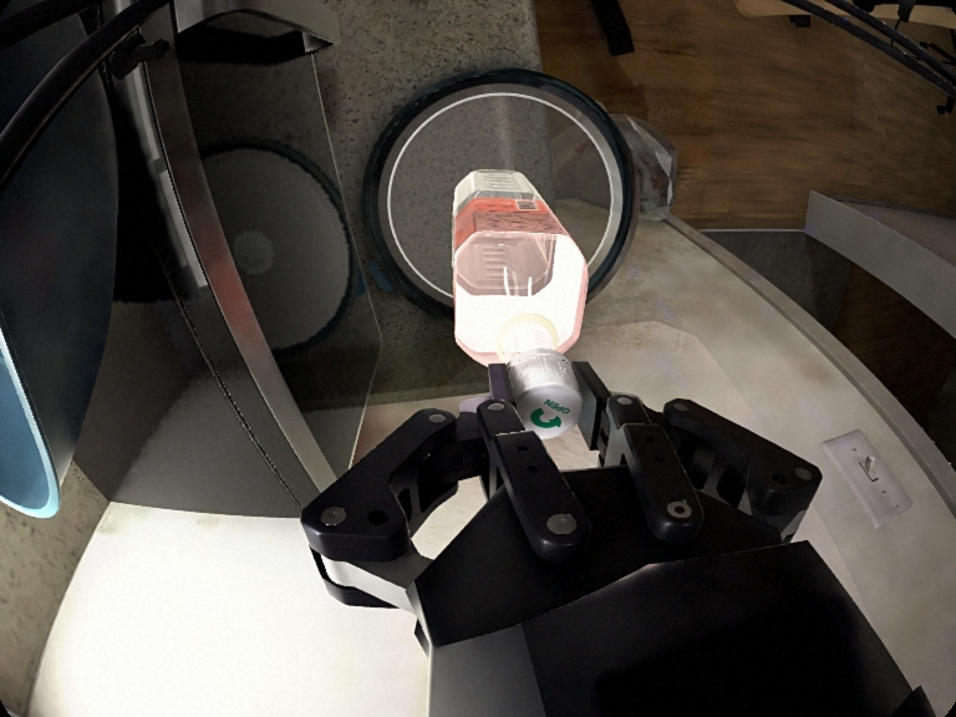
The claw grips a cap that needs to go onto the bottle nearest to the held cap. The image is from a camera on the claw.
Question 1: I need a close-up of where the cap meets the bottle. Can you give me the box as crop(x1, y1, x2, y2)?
crop(480, 290, 640, 450)
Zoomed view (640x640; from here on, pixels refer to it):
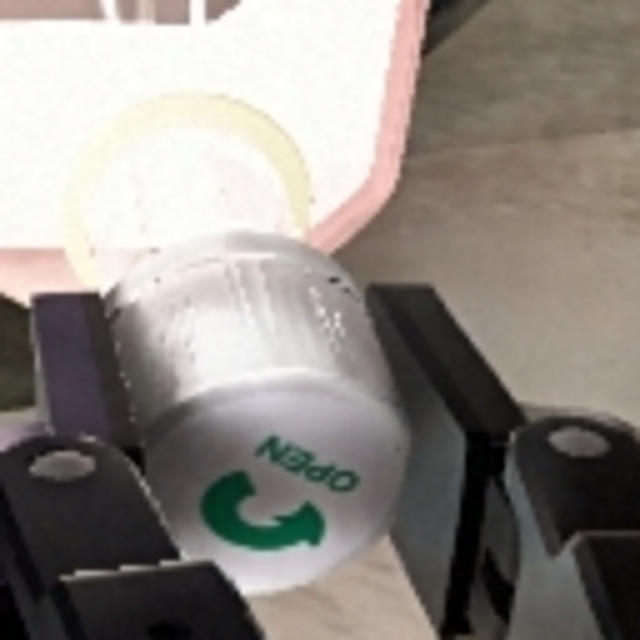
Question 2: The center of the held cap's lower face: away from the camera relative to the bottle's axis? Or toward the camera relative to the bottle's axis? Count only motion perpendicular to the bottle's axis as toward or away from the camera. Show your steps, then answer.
Leading end at [223, 348], bottle at [213, 309]
Gap along the axis ≈ 12.3 mm
Pushed straight on, it lands at [208, 282]
Its miss has a component of 27.8 px toward the camera
Scale that way ≈ 6.96 px/mm
Offset = 27.8 / 6.96 = 4.0 mm
Answer: Toward
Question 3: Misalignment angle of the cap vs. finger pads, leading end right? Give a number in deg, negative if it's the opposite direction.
0
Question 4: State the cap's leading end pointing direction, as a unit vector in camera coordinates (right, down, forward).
[-0.04, -0.57, 0.82]
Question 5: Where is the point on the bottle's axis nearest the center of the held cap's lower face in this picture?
[229, 376]
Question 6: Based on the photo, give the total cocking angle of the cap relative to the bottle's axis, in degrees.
1°
